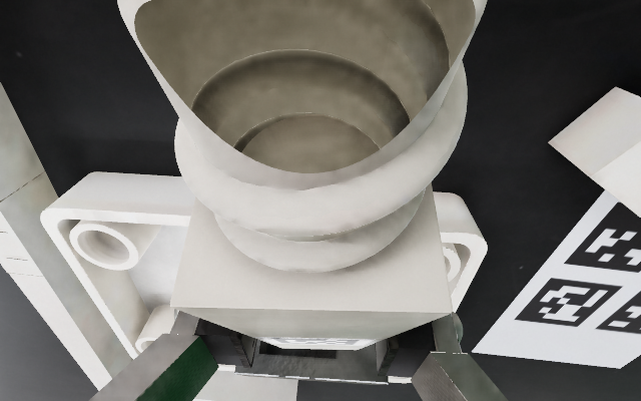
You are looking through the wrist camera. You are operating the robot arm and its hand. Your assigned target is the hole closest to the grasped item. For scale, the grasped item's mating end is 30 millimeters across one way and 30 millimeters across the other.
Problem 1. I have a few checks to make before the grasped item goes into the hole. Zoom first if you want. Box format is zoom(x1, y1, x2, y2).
zoom(120, 41, 480, 401)
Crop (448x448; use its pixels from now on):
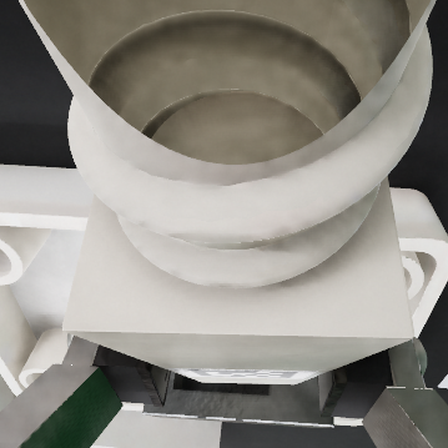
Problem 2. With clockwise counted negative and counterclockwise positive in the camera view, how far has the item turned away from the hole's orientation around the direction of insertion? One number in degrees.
+2°
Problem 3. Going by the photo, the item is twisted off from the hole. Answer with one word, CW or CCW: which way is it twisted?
CCW
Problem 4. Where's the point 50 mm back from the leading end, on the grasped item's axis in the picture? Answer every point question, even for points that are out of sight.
[247, 297]
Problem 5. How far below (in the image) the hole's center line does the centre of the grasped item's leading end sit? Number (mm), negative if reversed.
-0.3
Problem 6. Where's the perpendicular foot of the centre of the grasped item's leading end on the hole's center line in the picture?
[224, 334]
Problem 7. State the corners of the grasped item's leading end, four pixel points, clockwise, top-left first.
[207, 287], [293, 289], [296, 384], [200, 382]
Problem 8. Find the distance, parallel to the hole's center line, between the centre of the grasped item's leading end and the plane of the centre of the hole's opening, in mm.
Hard to tell from nearly end-on: about 8 to 23 mm. A side view would settle it.
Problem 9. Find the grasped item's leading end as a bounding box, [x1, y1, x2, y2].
[200, 287, 296, 384]
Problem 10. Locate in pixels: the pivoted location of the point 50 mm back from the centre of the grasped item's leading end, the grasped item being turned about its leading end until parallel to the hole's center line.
[250, 283]
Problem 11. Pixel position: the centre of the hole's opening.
[226, 340]
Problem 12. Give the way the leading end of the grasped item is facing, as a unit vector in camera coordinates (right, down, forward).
[0.01, 0.47, 0.88]
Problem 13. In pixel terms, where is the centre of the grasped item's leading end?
[249, 333]
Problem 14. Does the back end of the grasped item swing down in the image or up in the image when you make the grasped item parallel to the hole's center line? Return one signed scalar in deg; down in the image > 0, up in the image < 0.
-4
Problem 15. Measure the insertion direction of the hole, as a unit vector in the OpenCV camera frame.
[0.00, 0.52, 0.85]
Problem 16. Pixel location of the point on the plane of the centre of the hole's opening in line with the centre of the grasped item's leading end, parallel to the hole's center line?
[249, 339]
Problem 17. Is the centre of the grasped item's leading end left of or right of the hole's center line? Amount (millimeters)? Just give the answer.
right, 8.3 mm
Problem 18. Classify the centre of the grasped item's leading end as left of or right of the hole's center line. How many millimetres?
right, 8.3 mm
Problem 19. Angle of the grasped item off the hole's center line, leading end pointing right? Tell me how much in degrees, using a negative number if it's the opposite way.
1
